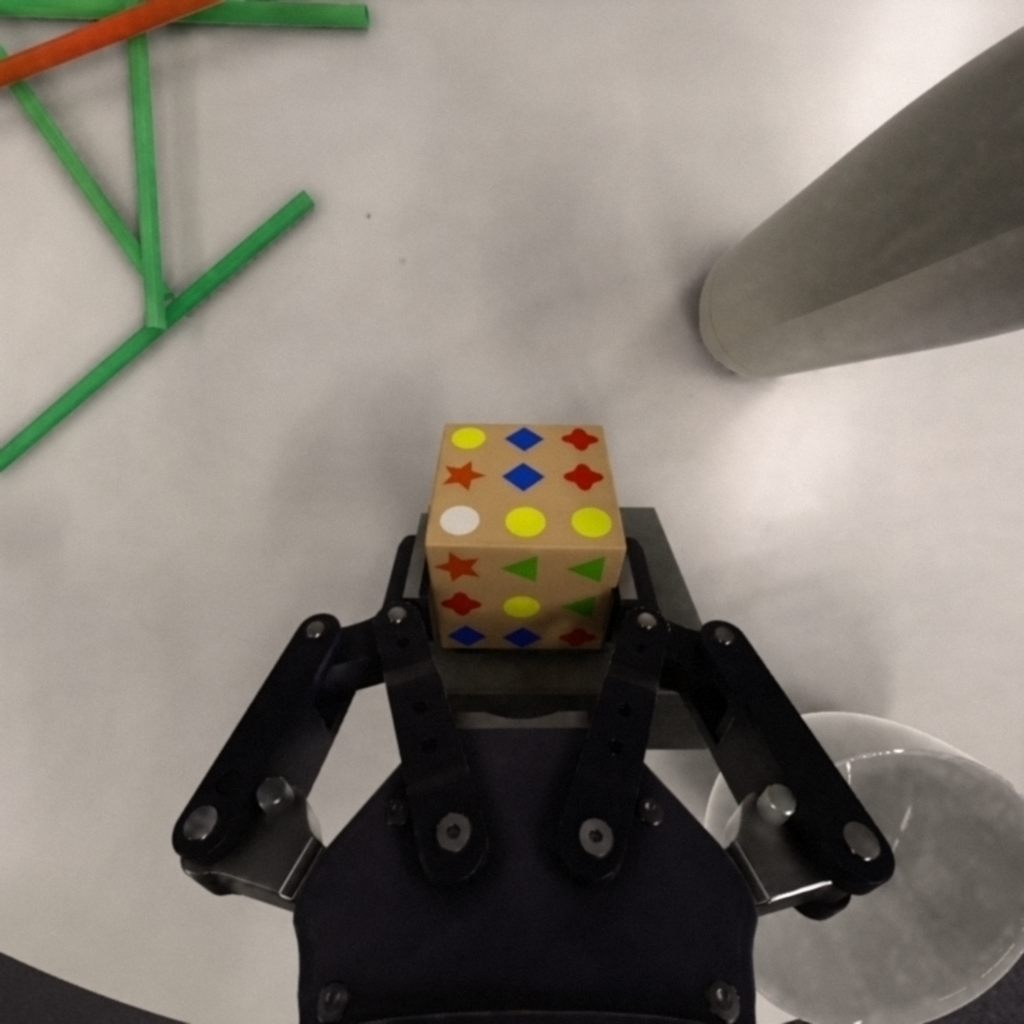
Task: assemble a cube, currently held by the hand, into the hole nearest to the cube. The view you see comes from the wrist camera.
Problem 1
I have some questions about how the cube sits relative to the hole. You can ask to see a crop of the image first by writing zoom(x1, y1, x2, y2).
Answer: zoom(390, 370, 740, 720)
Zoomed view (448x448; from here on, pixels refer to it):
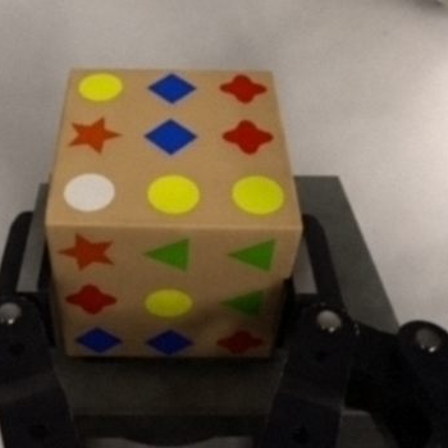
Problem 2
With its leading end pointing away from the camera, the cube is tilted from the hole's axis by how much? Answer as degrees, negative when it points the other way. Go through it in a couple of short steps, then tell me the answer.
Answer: Leading end at (167, 275)
50 mm back along its center line: (169, 151)
If it were straight, that would be at (174, 128)
The difference has a component of 20.2 px toward the camera
At about 2.19 px/mm, that's 20.2 / 2.19 = 9.2 mm
Its rear end leans asin(9.2 / 50) = 11° that way, so its leading end points away from the camera
Final answer: 11
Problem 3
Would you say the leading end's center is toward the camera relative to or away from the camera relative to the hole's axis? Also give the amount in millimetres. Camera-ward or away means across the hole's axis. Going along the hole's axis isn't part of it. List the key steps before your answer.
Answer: Leading end at (167, 275), hole at (177, 288)
Gap along the axis ≈ 7.7 mm
Pushed straight in, it lands at (167, 294)
Its miss has a component of 6.8 px toward the camera
Scale that way ≈ 2.39 px/mm
Offset = 6.8 / 2.39 = 2.8 mm
Final answer: toward, 2.8 mm
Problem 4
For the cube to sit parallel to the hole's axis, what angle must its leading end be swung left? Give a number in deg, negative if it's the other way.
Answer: 1
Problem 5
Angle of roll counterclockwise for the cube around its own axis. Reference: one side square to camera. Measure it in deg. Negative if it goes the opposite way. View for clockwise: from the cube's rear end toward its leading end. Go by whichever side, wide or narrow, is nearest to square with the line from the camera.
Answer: 1
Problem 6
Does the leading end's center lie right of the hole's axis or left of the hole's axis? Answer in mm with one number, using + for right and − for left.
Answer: -3.0
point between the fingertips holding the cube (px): (169, 201)
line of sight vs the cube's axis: 36°
